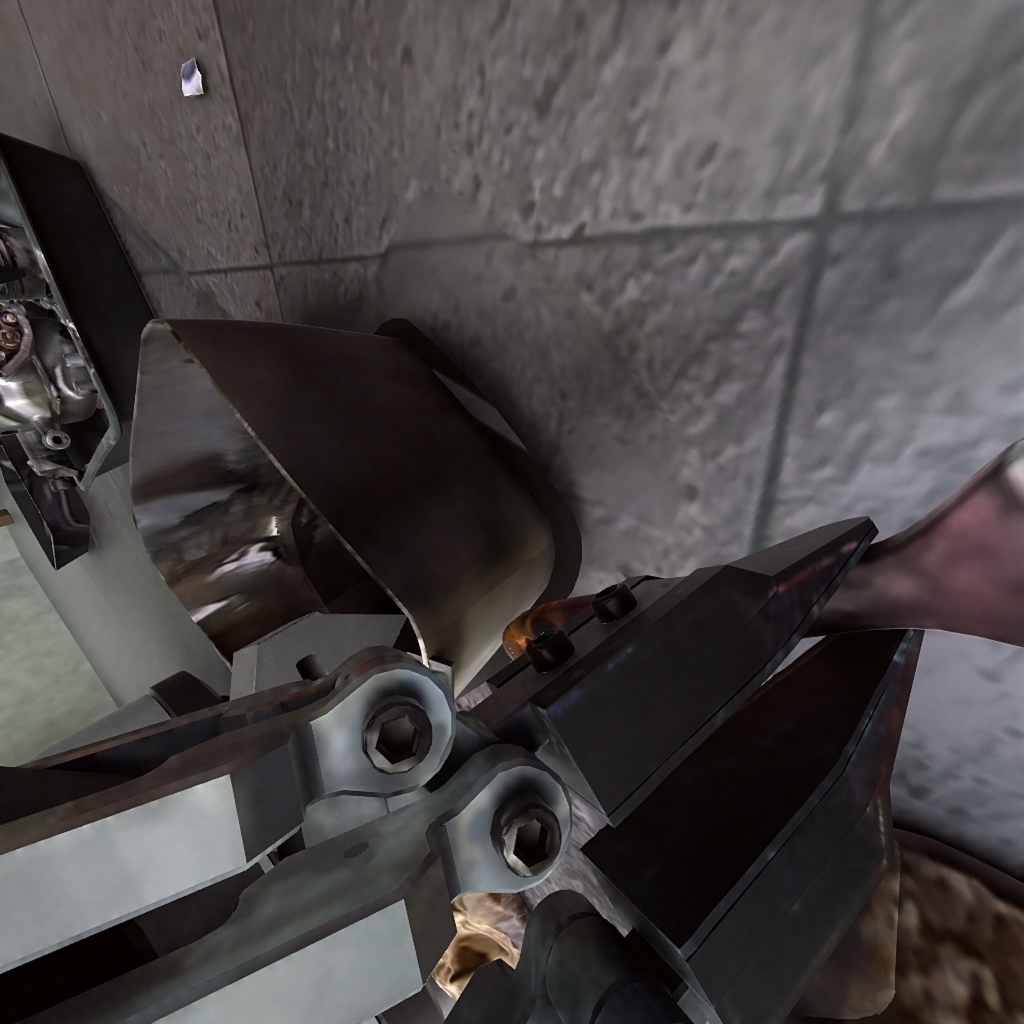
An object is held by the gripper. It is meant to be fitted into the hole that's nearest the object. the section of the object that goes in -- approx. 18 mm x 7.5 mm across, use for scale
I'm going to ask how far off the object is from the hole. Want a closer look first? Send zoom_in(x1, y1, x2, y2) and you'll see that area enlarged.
zoom_in(110, 450, 540, 880)
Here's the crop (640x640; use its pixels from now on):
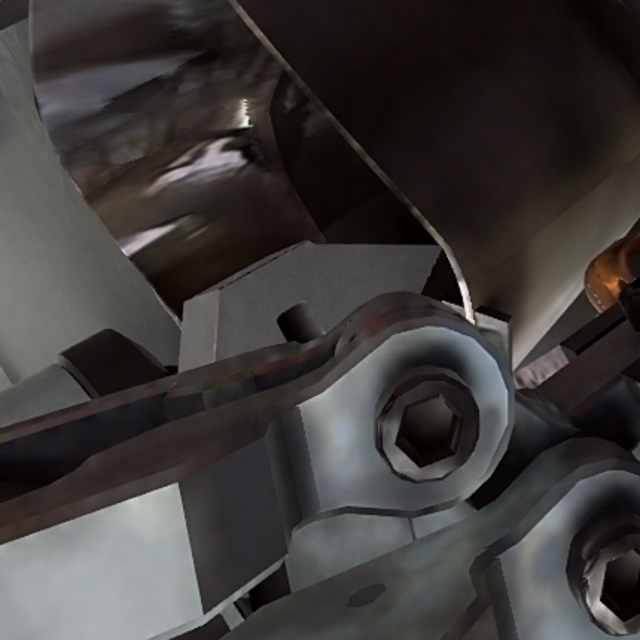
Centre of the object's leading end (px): (598, 289)
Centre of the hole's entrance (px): (305, 335)
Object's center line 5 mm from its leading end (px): (612, 287)
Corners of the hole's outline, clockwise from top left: (274, 318), (306, 298), (336, 352), (305, 374)
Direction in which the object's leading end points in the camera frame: [-0.54, 0.30, 0.78]
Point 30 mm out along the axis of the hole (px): (337, 330)
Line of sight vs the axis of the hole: 19 degrees
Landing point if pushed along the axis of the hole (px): (297, 337)
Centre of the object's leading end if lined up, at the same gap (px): (610, 286)
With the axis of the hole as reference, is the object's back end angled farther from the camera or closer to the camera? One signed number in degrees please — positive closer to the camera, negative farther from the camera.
+7
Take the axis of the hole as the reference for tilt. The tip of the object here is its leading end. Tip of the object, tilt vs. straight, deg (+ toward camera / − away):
-7°
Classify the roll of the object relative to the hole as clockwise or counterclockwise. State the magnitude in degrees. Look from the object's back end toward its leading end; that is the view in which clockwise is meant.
Counterclockwise, 1 degree
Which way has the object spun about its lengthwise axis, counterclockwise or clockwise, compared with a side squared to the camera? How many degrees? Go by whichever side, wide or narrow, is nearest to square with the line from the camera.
Counterclockwise, 26 degrees
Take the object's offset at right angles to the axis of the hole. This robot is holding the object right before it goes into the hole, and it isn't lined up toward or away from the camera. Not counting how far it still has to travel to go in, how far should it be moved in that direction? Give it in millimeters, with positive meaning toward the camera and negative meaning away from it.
-3 mm
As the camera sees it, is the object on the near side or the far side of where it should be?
the near side
